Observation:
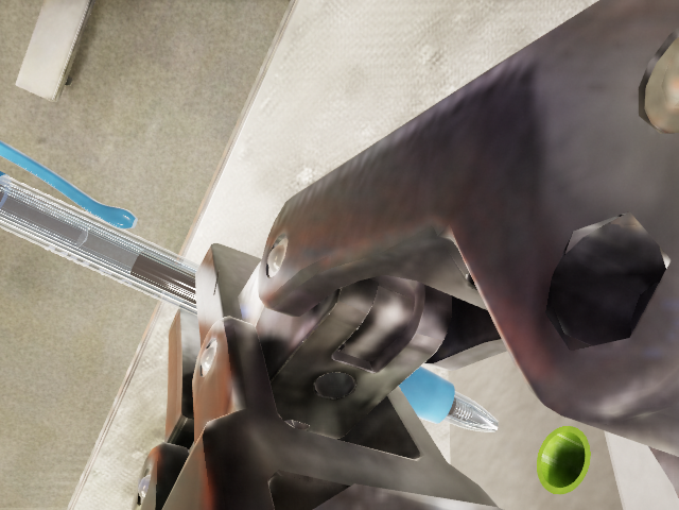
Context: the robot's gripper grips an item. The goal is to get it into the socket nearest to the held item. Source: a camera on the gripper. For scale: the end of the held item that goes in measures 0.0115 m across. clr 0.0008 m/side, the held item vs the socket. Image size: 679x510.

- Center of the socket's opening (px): (562, 459)
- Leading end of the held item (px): (495, 426)
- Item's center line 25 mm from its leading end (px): (396, 381)
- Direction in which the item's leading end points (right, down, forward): [0.89, 0.43, 0.15]
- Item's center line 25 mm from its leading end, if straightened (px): (404, 381)
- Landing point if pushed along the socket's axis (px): (567, 461)

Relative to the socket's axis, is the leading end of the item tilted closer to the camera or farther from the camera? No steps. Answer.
Closer

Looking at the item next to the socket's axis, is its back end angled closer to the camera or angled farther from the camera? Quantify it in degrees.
9° farther

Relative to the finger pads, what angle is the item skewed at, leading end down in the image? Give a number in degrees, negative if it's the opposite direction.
0

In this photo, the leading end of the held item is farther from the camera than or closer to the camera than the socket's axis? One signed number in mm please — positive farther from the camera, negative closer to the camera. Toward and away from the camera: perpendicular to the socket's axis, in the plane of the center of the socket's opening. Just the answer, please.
-1.7

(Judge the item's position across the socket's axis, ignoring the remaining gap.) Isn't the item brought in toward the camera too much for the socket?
Yes
